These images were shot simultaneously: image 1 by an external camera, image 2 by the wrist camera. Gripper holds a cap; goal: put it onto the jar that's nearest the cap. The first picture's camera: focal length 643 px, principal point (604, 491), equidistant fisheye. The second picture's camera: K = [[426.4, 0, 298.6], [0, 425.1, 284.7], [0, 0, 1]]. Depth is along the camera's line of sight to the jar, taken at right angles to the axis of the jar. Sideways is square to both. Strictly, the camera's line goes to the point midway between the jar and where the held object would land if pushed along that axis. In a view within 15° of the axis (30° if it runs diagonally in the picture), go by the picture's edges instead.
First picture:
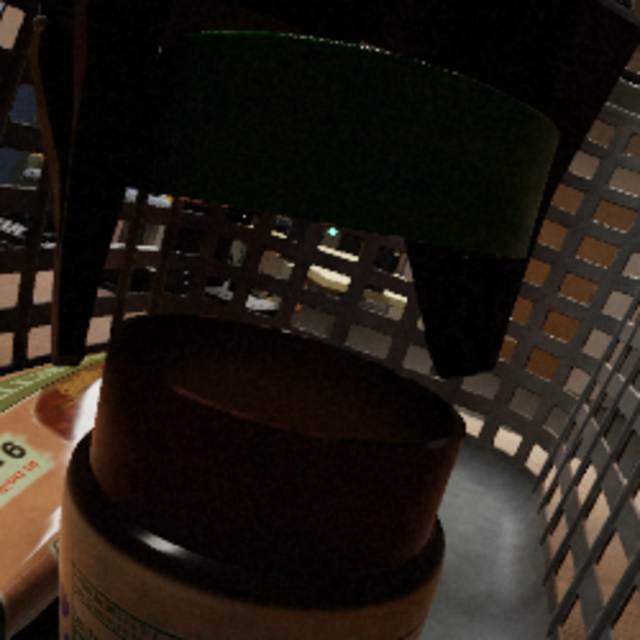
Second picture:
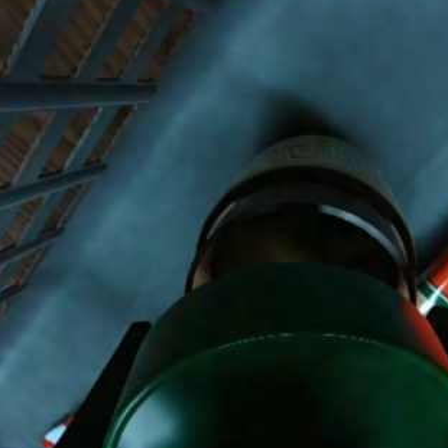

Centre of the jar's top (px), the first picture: (292, 368)
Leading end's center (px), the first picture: (326, 212)
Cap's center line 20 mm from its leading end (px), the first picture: (360, 91)
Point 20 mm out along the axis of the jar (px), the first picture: (333, 244)
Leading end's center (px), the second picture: (291, 400)
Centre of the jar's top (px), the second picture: (298, 314)
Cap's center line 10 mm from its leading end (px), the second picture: (294, 437)
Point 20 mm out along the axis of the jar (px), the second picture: (291, 363)
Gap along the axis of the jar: 24.3 mm
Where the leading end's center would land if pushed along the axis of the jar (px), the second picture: (299, 335)
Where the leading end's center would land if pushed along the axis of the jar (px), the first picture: (277, 355)
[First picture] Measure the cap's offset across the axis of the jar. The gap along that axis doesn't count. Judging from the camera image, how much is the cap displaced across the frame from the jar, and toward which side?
2.9 mm toward the left
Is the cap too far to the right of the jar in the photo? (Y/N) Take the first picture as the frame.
N
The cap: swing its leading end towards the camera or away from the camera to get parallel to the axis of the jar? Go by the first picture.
Towards
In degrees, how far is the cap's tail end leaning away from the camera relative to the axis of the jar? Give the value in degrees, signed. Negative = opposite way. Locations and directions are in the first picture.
-3
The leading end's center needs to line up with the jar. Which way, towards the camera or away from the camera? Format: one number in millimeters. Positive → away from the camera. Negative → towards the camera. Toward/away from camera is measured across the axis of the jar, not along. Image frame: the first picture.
-5.9
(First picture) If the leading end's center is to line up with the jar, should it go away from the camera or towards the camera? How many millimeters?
Towards, 5.9 mm
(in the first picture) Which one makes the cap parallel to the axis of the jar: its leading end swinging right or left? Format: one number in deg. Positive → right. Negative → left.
-7
